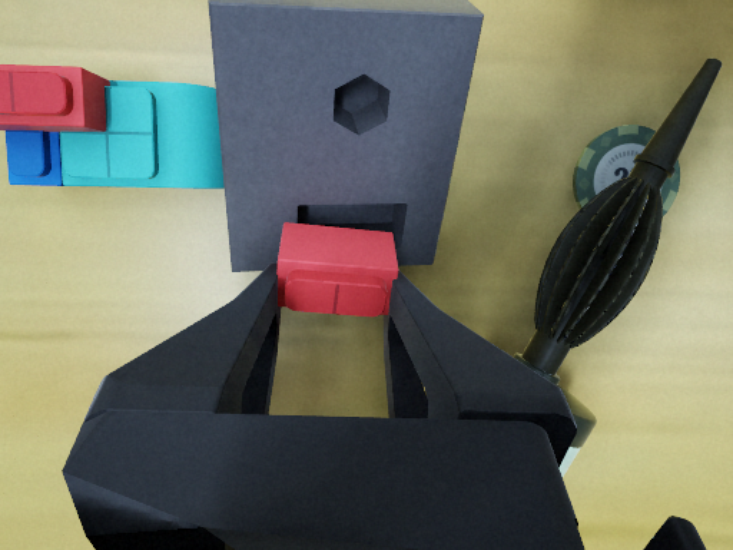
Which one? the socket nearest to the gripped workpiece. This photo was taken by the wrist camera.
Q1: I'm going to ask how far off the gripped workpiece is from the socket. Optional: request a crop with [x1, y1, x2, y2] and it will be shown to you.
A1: [170, 120, 420, 370]
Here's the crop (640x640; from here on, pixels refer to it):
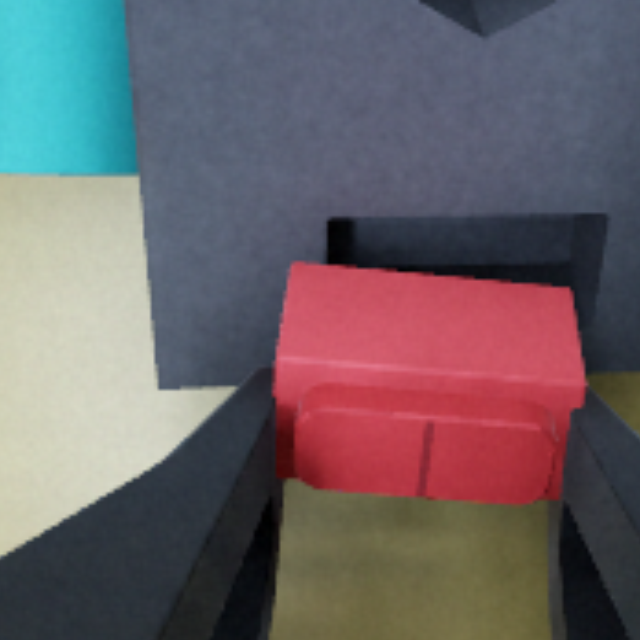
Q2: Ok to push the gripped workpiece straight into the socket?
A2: No. Swing the gripped workpiece's back end 6 degrees right and 6 degrees farther from the camera, pivoting on its leading end. Turn it 3 degrees counterclockwise, as seen from its back end. Move the gripped workpiece 6 mm right and 3 mm closer to the camera. Then guide it straight in.
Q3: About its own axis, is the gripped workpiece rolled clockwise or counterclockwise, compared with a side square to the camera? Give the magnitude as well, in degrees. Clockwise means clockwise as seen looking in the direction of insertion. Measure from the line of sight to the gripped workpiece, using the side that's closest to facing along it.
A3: 6 degrees clockwise
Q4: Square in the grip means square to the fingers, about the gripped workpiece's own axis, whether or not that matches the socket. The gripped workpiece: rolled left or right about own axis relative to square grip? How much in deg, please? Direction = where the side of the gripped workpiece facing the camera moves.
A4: 3 degrees right
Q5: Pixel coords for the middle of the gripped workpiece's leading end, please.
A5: [426, 333]
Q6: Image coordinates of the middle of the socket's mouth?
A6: [465, 275]
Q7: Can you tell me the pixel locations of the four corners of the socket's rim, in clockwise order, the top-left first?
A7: [326, 218], [609, 213], [592, 328], [325, 336]
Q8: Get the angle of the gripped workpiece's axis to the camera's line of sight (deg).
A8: 32
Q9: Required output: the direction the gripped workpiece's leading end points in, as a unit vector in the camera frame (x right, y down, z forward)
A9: [-0.04, -0.57, 0.82]
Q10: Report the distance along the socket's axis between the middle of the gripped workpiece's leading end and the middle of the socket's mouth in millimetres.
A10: 6 mm
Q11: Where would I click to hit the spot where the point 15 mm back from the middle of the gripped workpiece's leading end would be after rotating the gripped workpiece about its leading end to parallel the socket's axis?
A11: [443, 417]
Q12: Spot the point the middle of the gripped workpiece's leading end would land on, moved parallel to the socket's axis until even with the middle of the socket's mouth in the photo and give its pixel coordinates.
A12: [420, 304]
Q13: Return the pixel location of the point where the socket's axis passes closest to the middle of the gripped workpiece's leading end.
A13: [472, 304]
